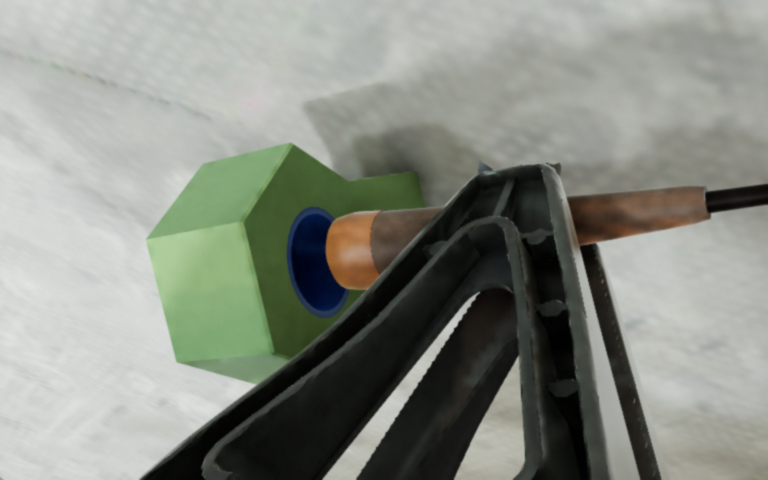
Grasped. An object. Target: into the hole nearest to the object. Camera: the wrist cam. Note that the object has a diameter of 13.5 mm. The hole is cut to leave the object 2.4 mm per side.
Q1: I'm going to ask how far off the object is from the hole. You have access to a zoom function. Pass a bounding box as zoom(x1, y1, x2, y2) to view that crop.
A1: zoom(190, 120, 440, 370)
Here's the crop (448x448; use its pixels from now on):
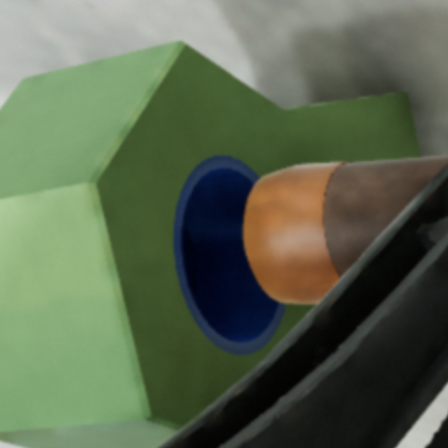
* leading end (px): (265, 240)
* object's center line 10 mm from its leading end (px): (353, 227)
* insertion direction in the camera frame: [-0.86, 0.14, 0.50]
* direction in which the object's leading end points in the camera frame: [-0.86, 0.12, 0.50]
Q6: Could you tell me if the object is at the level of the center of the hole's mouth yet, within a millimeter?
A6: no
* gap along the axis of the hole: 7.6 mm
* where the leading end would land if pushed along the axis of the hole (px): (203, 249)
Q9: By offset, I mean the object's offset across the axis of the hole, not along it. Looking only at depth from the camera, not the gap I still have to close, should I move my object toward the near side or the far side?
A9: Toward the far side.
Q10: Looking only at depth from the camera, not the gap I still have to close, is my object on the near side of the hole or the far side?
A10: It's on the near side.
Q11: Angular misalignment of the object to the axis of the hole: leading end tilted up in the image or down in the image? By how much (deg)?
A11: up, 1 degree
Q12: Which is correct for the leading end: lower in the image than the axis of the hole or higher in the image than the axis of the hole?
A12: higher
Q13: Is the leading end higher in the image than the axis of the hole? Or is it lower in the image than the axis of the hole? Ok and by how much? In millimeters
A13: higher, 1.0 mm
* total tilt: 1 degree
